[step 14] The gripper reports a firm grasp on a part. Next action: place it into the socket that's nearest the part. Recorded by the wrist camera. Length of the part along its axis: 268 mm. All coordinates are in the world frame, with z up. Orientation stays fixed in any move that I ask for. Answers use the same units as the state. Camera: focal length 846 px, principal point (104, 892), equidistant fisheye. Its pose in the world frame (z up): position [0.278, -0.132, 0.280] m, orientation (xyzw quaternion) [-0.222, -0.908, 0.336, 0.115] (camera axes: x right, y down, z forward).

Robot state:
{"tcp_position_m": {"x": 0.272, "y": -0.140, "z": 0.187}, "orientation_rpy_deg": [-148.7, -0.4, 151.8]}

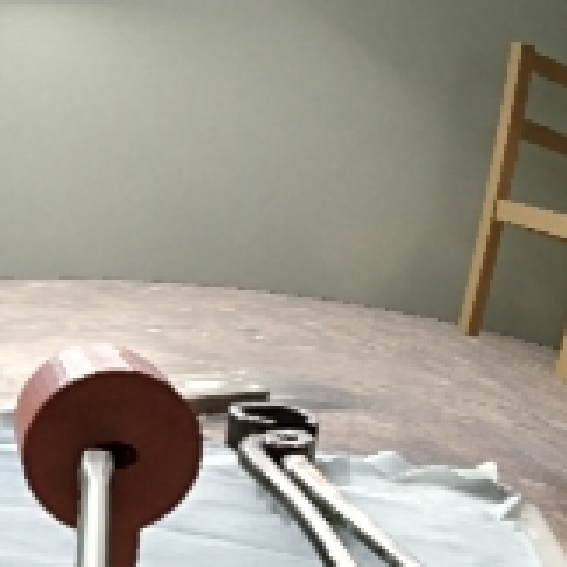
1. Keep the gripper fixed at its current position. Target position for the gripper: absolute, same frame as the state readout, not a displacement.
{"x": 0.272, "y": -0.140, "z": 0.187}
